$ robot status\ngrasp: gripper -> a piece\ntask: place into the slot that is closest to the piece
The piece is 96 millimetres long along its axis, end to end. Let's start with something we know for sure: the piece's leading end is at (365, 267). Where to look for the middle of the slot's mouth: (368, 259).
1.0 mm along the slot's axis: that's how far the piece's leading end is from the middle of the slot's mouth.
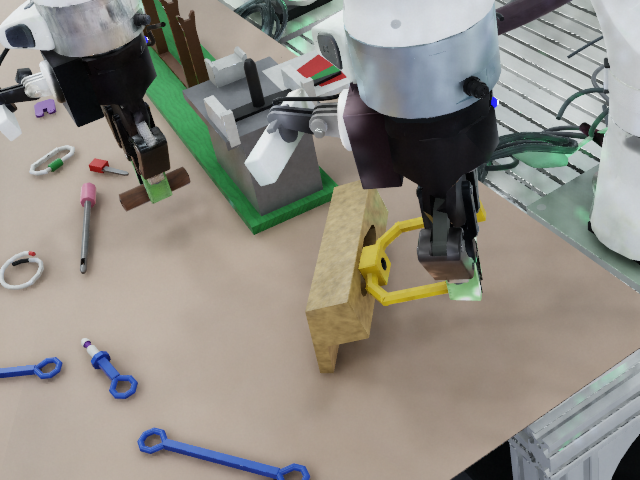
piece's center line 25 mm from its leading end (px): (394, 261)
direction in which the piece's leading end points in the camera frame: [-0.88, 0.21, 0.42]
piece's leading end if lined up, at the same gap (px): (369, 259)
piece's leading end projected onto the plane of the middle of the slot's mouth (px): (364, 268)
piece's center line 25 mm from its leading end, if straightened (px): (394, 261)

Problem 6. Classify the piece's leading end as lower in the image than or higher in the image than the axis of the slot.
lower

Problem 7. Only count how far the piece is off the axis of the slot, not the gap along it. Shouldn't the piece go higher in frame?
Yes

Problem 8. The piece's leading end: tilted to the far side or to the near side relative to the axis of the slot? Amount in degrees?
2° to the far side

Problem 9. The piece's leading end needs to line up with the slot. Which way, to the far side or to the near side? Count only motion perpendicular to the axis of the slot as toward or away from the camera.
far side
